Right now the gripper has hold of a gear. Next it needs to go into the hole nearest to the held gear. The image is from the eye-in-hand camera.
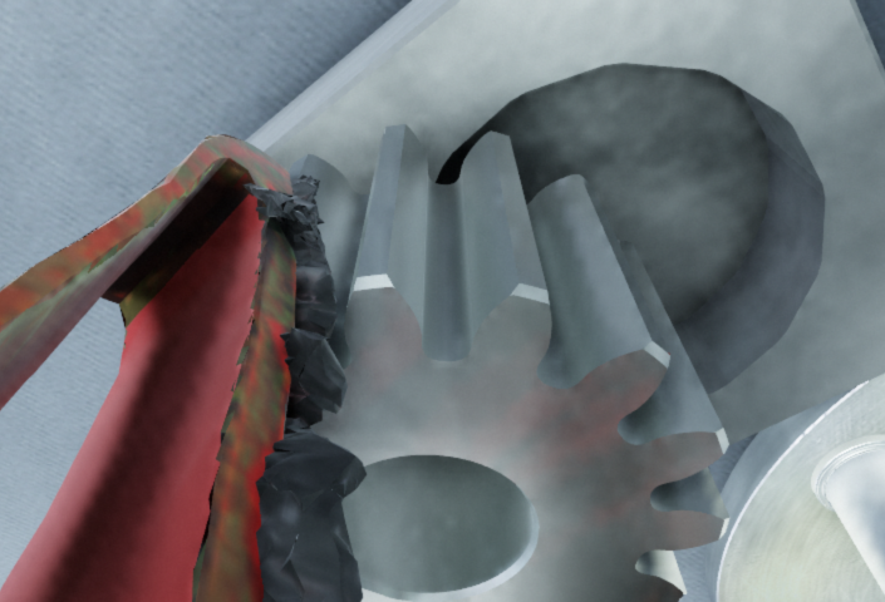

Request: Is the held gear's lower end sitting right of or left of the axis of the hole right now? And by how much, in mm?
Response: Left, 20 mm
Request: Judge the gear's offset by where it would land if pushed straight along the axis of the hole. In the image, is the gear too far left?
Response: Yes
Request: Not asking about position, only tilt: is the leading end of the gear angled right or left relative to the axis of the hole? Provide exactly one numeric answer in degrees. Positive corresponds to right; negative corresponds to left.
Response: -1
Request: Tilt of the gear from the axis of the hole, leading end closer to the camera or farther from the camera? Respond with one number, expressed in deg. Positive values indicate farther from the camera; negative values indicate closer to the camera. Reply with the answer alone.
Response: -2
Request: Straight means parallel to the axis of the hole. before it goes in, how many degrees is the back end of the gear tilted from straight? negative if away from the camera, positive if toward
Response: -2°
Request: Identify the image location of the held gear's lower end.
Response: [430, 324]
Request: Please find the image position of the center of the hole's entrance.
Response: [613, 271]
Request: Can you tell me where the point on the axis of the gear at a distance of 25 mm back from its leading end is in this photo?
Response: [426, 527]
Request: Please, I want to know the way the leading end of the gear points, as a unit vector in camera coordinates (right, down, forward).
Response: [0.00, -0.55, 0.84]
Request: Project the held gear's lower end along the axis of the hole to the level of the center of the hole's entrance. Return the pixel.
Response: [433, 279]
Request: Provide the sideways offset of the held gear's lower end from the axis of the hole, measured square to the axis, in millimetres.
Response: 20 mm
